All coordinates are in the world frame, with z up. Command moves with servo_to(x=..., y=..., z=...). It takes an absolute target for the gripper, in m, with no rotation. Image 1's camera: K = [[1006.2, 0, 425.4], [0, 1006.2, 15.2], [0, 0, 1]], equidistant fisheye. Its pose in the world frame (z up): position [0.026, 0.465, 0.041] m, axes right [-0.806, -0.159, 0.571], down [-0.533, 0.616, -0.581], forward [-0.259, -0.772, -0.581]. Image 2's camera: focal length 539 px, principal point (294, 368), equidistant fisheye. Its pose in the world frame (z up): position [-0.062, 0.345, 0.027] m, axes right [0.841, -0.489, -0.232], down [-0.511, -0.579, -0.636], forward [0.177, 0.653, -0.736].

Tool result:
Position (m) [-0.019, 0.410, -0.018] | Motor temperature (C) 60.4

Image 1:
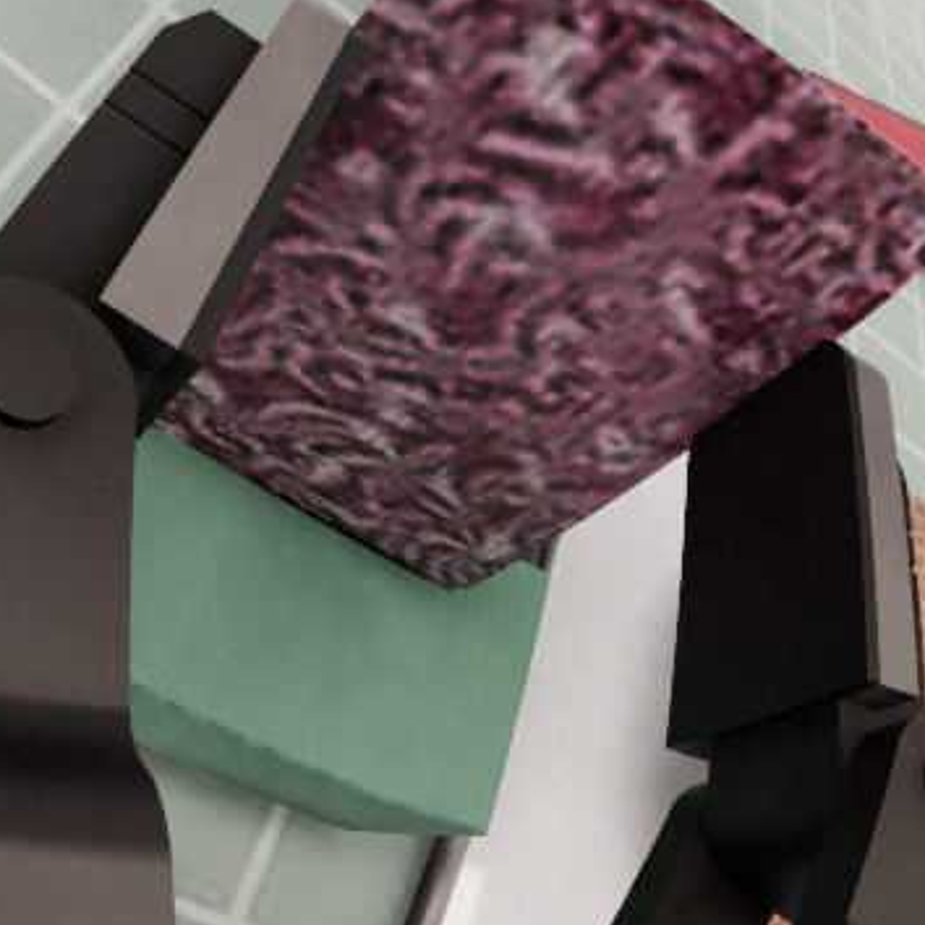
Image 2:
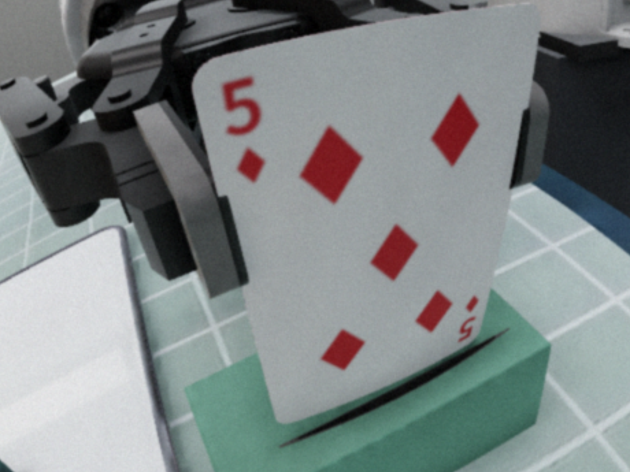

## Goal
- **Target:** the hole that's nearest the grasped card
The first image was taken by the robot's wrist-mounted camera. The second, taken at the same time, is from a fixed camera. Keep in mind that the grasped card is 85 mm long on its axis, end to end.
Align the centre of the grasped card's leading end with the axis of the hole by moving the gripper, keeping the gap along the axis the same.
servo_to(x=-0.016, y=0.407, z=-0.018)

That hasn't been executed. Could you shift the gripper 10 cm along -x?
servo_to(x=-0.119, y=0.410, z=-0.018)
